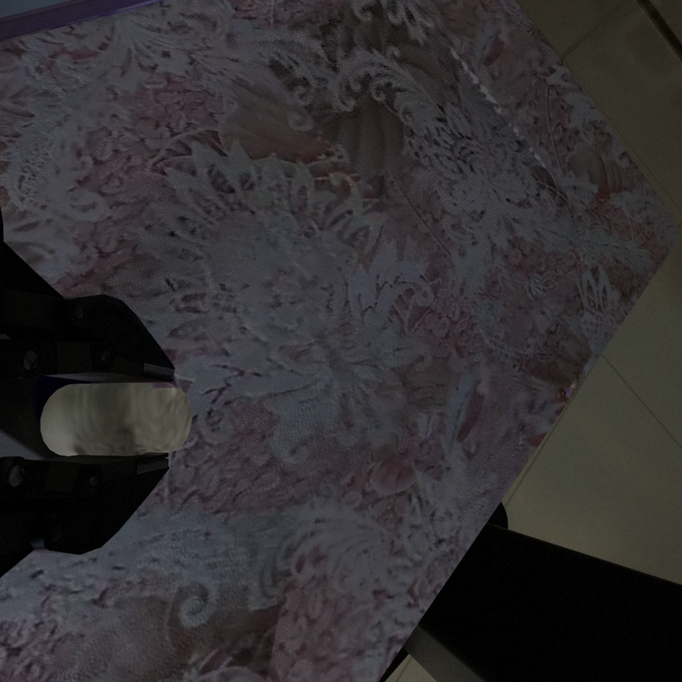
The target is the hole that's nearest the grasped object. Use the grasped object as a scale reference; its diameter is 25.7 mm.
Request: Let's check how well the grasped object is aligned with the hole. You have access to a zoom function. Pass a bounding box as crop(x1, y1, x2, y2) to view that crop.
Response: crop(0, 270, 280, 550)
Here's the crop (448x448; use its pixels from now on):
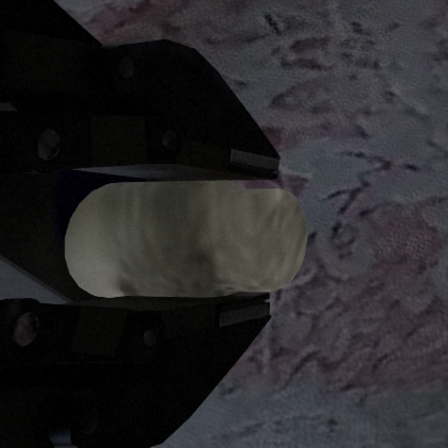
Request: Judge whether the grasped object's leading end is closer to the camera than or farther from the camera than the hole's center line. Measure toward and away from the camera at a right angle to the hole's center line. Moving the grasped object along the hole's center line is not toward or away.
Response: closer
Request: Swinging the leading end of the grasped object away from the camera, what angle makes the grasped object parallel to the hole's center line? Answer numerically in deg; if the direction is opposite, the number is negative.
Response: -7
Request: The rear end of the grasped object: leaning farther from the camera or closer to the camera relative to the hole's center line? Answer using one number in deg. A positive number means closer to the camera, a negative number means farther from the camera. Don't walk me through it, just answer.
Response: 7
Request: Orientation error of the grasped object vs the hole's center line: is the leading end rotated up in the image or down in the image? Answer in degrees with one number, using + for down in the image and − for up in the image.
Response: -1
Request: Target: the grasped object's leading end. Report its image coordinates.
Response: (110, 239)
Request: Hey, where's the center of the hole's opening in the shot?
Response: (105, 202)
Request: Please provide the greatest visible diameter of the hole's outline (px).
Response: 125
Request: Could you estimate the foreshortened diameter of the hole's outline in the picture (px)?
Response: 90
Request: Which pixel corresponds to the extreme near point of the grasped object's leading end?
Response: (59, 242)
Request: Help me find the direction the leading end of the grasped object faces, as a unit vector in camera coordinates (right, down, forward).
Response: [-0.98, 0.04, 0.21]
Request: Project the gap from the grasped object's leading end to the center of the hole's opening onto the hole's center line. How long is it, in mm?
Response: 4 mm
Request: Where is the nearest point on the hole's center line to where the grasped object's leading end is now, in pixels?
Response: (120, 201)
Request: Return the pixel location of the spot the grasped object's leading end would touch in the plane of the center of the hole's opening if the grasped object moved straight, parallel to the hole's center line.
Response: (94, 239)
